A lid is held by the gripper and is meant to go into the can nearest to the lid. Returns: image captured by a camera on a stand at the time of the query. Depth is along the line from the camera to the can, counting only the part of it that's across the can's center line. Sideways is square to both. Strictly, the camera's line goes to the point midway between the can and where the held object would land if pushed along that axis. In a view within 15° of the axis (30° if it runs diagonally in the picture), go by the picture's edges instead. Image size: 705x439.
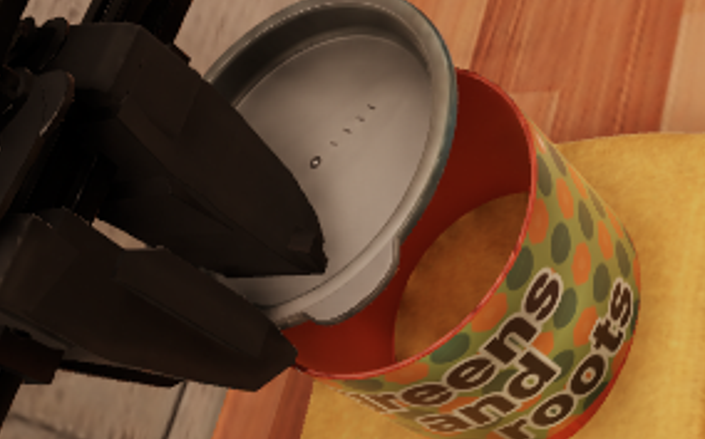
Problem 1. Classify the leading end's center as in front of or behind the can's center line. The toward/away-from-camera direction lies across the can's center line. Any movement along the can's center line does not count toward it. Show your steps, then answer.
Leading end at (311, 165), can at (380, 212)
Gap along the axis ≈ 14.5 mm
Pushed straight in, it lands at (357, 202)
Its miss has a component of 24.8 px away from the viewer
Scale that way ≈ 3.82 px/mm
Offset = 24.8 / 3.82 = 6.5 mm
=> behind

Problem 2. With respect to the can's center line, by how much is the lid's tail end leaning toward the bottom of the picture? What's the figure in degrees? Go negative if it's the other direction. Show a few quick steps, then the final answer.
Leading end at (311, 165)
10 mm back along its center line: (275, 139)
If it were straight, that would be at (276, 138)
The difference has a component of 1.8 px toward the bottom of the picture
At about 5.9 px/mm, that's 1.8 / 5.9 = 0.3 mm
Its tail end leans asin(0.3 / 10) = 2° that way, so its leading end points toward the top of the picture
=> +2

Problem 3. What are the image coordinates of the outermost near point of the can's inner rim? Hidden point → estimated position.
(486, 295)

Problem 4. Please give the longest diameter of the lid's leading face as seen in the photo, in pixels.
317 px

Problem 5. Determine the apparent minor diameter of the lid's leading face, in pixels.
212 px

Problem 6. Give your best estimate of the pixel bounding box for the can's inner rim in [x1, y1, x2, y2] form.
[248, 70, 530, 374]

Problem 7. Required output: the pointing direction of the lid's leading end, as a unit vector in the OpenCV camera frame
[0.49, 0.44, 0.75]

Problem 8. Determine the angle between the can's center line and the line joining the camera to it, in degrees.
44°

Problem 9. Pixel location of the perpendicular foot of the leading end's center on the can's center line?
(334, 176)

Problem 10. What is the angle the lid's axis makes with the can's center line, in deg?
2°
